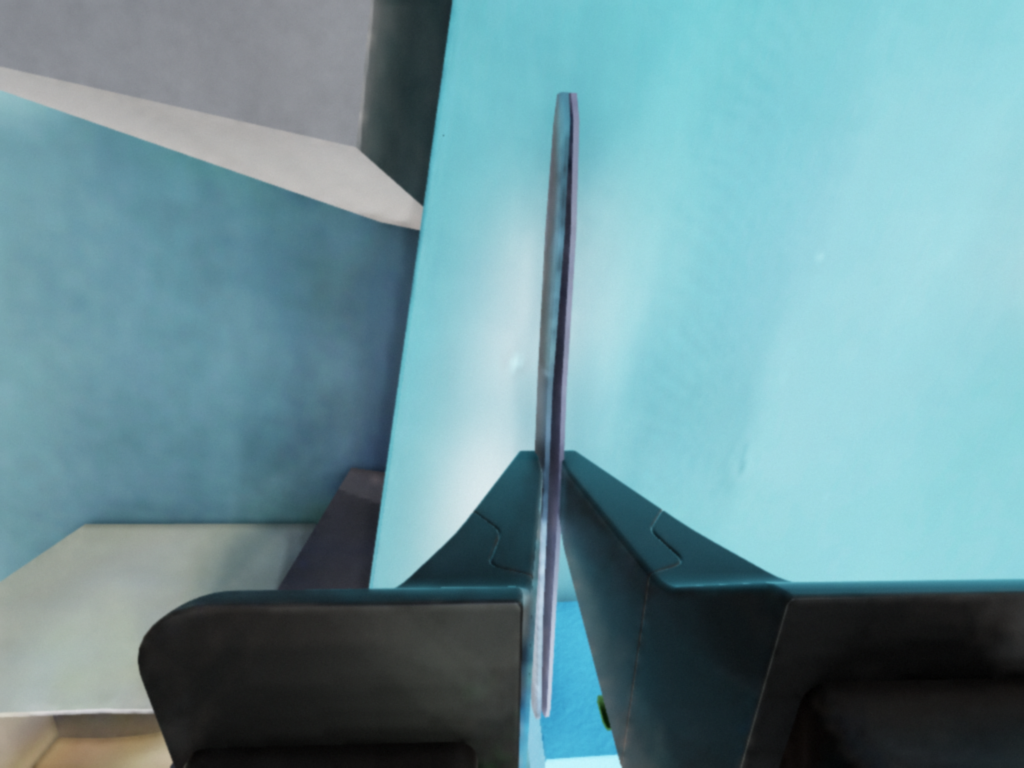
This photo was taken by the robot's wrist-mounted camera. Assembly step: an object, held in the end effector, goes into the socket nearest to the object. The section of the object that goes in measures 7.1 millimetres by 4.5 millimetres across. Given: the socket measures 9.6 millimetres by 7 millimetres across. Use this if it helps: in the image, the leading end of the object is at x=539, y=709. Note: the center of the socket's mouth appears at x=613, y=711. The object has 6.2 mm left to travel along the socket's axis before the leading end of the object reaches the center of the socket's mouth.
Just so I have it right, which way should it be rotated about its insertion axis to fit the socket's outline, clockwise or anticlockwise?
Clockwise
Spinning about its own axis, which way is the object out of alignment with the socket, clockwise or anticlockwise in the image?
It's out anticlockwise.
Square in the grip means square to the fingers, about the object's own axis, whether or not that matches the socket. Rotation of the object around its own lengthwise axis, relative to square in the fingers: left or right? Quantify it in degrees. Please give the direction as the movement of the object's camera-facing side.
Right, 11.2°
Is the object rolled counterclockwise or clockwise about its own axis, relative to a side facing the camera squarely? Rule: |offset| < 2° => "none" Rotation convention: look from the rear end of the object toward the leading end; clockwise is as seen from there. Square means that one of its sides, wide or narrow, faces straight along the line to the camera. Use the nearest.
Counterclockwise
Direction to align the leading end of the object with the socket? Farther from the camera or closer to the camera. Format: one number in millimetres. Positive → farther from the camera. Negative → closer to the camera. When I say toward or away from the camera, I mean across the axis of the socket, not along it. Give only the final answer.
8.8
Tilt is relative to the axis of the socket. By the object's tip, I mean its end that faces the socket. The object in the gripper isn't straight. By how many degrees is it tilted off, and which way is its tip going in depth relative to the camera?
3.9°, tip away from the camera
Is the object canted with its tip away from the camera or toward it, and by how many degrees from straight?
Tip away from the camera, 3.9°
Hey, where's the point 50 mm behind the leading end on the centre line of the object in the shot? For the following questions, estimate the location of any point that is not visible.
x=545, y=568
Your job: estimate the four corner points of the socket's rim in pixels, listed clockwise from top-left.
x=597, y=697, x=619, y=696, x=629, y=726, x=605, y=728
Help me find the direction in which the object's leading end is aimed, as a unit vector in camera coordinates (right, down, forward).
[-0.01, 0.94, 0.33]
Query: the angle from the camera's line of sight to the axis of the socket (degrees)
40.0°
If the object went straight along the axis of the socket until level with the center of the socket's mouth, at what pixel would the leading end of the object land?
x=539, y=726
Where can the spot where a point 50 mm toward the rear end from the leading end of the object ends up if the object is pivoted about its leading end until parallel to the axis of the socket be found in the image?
x=544, y=559
